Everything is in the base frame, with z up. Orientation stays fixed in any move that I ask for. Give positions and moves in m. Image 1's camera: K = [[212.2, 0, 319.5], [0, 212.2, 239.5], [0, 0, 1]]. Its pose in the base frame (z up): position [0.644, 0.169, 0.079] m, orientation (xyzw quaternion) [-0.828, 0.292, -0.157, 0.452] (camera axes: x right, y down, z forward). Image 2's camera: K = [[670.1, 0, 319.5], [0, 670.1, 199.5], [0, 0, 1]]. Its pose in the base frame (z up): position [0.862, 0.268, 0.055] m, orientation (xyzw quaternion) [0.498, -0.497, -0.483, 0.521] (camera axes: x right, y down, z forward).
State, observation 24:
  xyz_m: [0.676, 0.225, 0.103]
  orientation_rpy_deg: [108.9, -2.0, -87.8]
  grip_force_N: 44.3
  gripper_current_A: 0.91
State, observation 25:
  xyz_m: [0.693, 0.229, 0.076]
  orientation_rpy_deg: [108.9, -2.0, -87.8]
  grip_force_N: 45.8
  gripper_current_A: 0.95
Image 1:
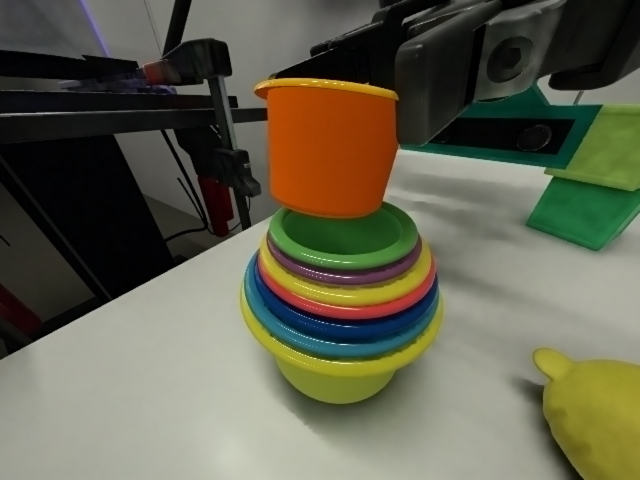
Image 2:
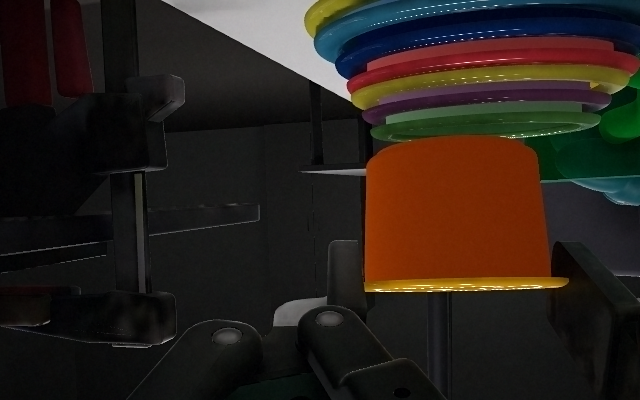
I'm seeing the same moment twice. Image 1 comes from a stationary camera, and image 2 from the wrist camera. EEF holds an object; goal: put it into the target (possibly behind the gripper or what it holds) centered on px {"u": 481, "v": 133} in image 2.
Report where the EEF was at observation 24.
[0.676, 0.225, 0.103]
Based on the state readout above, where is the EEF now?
[0.693, 0.229, 0.076]
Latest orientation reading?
[108.9, -2.0, -87.8]
